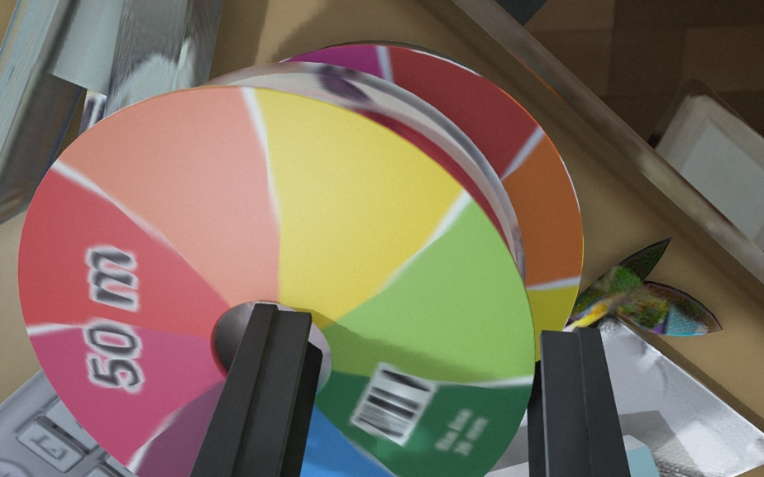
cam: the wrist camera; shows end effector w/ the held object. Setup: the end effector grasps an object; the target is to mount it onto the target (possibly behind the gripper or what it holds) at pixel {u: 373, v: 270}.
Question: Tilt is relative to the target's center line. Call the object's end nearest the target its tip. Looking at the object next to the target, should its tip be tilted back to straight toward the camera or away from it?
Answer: Its tip should be tilted back away from the camera.
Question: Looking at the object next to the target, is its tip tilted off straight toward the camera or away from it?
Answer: Its tip is tilted off toward the camera.
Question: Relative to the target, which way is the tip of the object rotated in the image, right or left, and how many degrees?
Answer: Right, 6.4 degrees
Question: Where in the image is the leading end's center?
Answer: [318, 277]
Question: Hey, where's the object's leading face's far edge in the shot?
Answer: [287, 426]
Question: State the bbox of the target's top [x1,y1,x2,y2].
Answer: [158, 45, 584, 438]
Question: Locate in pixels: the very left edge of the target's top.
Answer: [157, 218]
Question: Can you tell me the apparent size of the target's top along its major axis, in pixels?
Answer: 427 px
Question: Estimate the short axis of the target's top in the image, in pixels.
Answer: 392 px
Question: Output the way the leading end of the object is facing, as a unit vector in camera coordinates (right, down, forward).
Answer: [0.10, -0.43, 0.90]
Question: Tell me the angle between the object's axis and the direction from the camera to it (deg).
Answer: 31.5 deg
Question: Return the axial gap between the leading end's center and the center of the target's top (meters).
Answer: 0.0097 m
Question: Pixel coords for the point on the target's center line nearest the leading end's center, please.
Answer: [371, 283]
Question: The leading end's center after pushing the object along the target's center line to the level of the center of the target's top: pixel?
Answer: [322, 264]
